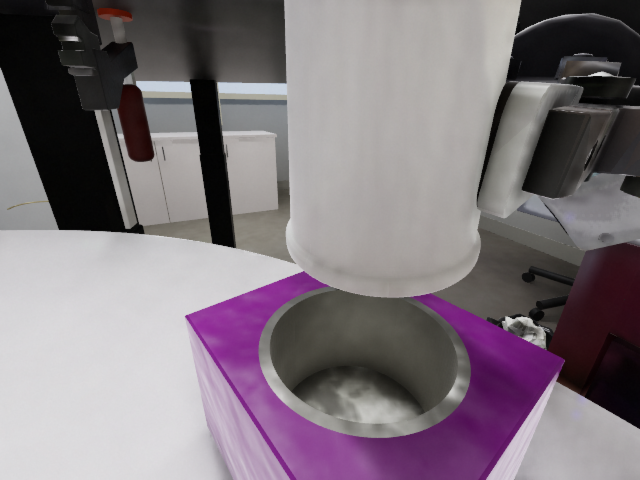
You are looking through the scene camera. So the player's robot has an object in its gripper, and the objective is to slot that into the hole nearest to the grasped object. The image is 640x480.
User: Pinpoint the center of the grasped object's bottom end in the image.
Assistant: (377, 238)

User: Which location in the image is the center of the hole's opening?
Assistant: (360, 338)

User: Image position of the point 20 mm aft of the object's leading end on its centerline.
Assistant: (382, 159)

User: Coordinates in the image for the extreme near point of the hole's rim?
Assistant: (352, 421)

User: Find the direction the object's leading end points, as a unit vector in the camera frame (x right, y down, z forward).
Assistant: [0.05, 0.84, 0.54]

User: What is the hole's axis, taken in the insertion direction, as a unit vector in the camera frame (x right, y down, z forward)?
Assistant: [-0.01, 0.92, 0.40]

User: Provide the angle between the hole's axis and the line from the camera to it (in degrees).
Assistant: 49

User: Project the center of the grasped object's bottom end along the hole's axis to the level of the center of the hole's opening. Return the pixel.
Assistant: (369, 330)

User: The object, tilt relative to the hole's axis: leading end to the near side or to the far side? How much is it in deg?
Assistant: 10° to the far side

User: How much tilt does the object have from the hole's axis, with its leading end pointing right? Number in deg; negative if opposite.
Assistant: 2

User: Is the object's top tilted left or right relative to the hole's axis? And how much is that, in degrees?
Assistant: 2° left

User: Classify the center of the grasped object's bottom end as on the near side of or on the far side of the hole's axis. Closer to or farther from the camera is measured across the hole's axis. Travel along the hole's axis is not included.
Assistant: far side

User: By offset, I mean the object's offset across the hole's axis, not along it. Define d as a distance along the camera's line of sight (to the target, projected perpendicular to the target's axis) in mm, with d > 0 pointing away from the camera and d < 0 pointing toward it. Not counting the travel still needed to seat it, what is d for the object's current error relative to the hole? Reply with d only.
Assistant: 3.6
